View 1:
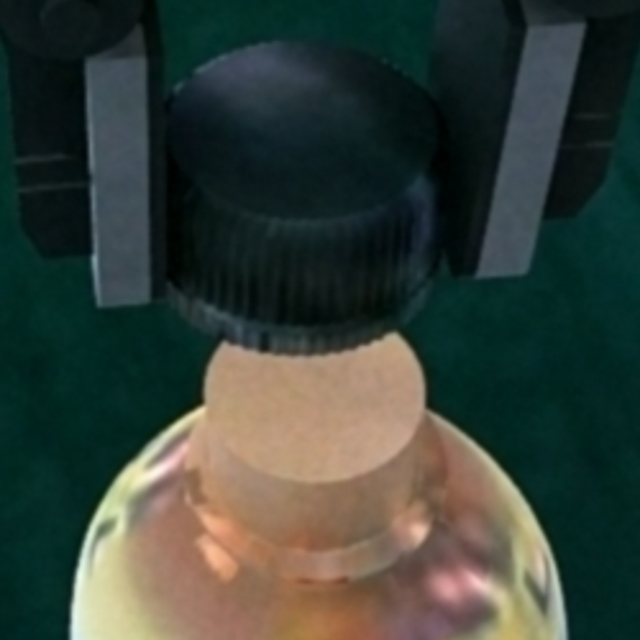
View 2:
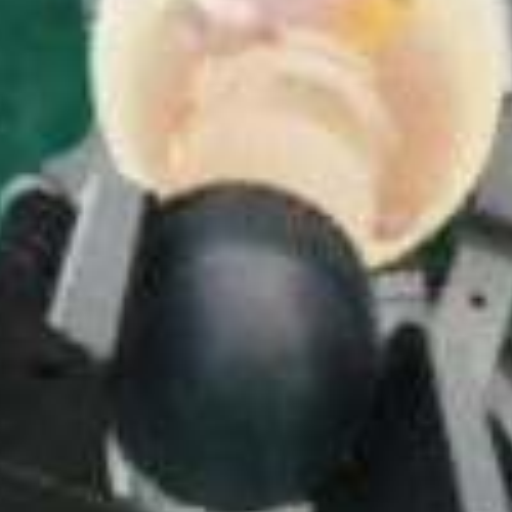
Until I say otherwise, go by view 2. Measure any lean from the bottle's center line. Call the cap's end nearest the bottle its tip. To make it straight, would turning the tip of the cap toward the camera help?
Yes
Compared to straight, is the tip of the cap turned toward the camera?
No
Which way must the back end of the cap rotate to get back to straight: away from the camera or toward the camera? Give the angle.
Away from the camera, 6°
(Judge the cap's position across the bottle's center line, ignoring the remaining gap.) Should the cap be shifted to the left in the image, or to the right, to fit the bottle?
It should be shifted to the right.
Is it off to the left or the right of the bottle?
left
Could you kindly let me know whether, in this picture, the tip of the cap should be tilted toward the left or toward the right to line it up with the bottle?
The tip should be tilted toward the right.
